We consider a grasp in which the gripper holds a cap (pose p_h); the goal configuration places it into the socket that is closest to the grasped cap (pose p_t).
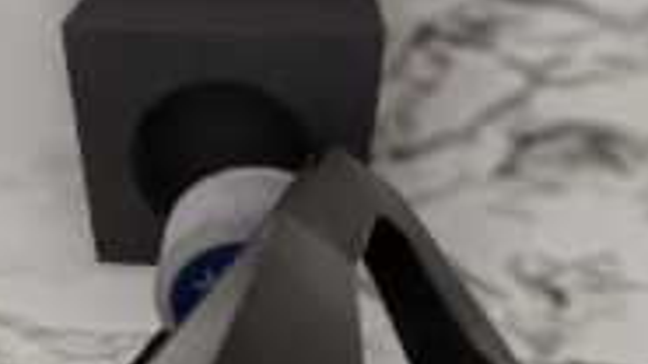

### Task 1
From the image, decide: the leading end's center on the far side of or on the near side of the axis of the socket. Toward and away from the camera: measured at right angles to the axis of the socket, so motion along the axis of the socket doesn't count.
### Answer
far side

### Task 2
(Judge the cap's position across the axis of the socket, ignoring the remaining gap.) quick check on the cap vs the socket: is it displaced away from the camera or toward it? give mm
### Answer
away from the camera, 7.7 mm
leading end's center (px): (257, 245)
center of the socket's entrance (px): (220, 166)
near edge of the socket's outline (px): (228, 80)
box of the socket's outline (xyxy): [129, 80, 312, 239]
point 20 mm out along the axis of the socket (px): (208, 234)
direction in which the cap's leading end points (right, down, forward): [0.08, -0.58, 0.81]
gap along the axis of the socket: 11.2 mm
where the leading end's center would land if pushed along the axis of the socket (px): (259, 207)
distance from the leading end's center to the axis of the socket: 10.9 mm
